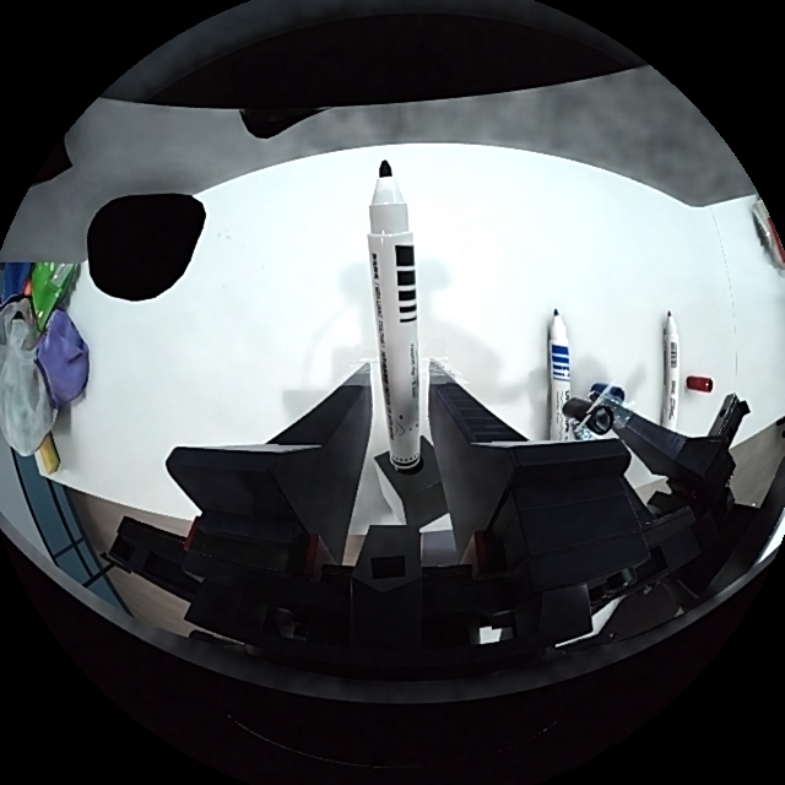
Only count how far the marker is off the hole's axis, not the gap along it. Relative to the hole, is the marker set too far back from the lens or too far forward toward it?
Too far forward toward the lens, 8.7 mm.

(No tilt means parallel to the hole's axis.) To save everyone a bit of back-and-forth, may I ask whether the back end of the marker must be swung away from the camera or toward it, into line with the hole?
Away

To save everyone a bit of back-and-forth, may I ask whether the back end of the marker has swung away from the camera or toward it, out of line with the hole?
Toward

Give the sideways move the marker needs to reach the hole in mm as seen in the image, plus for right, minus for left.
+2.1 mm

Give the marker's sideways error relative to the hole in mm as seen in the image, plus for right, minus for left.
-2.1 mm

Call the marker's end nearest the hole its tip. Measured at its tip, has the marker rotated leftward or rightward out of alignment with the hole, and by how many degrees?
Leftward, 3°
